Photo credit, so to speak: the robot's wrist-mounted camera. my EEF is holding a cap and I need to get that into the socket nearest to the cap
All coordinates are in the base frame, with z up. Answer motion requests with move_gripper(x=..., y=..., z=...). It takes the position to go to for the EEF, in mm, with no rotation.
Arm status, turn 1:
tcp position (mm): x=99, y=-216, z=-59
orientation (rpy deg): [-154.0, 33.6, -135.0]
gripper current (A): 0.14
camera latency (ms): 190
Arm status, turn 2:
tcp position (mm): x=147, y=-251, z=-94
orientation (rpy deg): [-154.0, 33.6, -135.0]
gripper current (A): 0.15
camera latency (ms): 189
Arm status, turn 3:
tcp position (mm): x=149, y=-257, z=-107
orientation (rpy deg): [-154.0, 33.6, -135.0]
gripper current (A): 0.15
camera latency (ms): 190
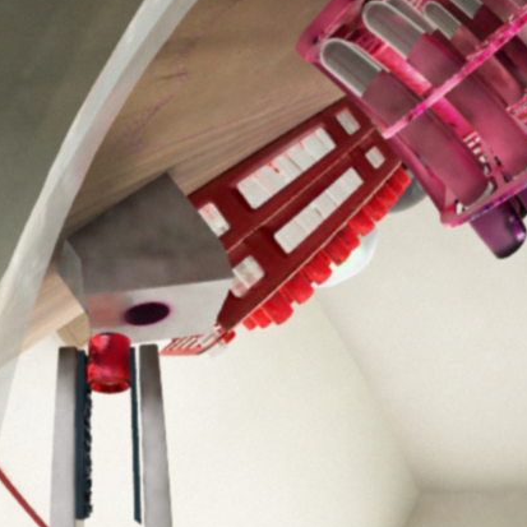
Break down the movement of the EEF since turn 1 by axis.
x=50, y=-41, z=-48
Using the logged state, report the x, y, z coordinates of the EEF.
x=149, y=-257, z=-107
